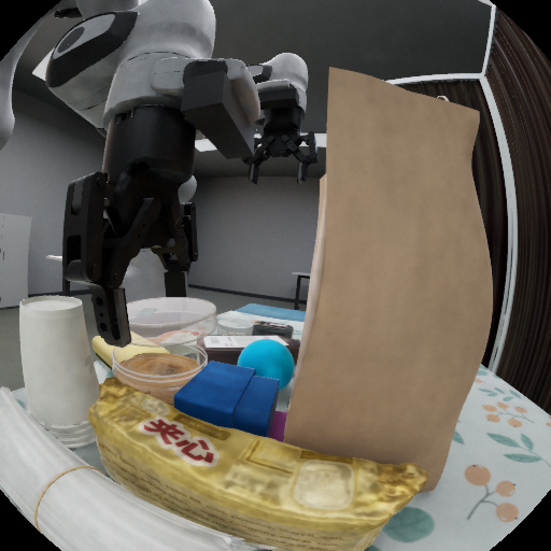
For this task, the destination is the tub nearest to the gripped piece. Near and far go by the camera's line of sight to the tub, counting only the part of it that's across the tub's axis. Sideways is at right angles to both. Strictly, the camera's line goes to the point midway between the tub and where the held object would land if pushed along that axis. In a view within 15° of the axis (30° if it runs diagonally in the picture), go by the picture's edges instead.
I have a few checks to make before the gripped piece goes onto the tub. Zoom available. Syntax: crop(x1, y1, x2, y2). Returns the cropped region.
crop(60, 290, 290, 520)
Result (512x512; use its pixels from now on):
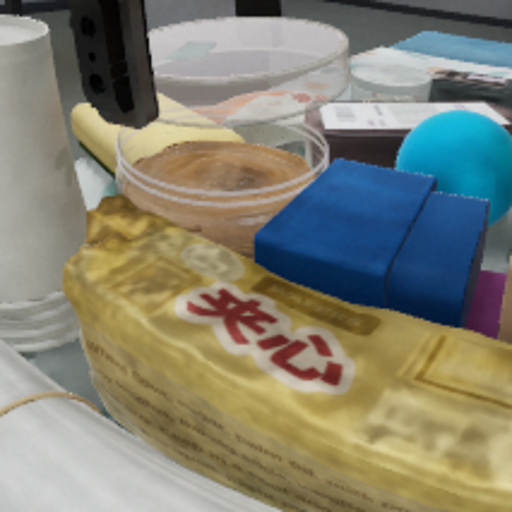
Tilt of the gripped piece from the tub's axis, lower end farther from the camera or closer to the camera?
farther
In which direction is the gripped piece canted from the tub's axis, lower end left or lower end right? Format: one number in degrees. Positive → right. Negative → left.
+6
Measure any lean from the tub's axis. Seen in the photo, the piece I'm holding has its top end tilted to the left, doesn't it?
Yes
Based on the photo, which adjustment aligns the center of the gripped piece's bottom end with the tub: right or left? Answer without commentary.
left
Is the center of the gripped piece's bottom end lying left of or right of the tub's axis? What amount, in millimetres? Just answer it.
right, 5.2 mm
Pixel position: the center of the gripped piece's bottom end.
(235, 81)
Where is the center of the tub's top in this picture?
(221, 141)
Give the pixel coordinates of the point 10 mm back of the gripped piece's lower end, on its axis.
(232, 54)
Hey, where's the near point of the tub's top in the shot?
(222, 193)
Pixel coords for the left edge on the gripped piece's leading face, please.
(122, 87)
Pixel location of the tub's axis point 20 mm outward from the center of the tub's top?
(220, 90)
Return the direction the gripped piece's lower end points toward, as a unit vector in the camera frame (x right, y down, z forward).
[-0.01, 0.99, 0.12]
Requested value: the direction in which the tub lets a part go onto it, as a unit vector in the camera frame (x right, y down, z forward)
[-0.10, 0.99, 0.05]
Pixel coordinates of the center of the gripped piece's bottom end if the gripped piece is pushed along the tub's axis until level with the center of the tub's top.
(235, 144)
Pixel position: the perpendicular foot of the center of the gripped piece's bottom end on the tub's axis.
(220, 78)
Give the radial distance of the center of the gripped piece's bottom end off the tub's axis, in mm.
5.7 mm
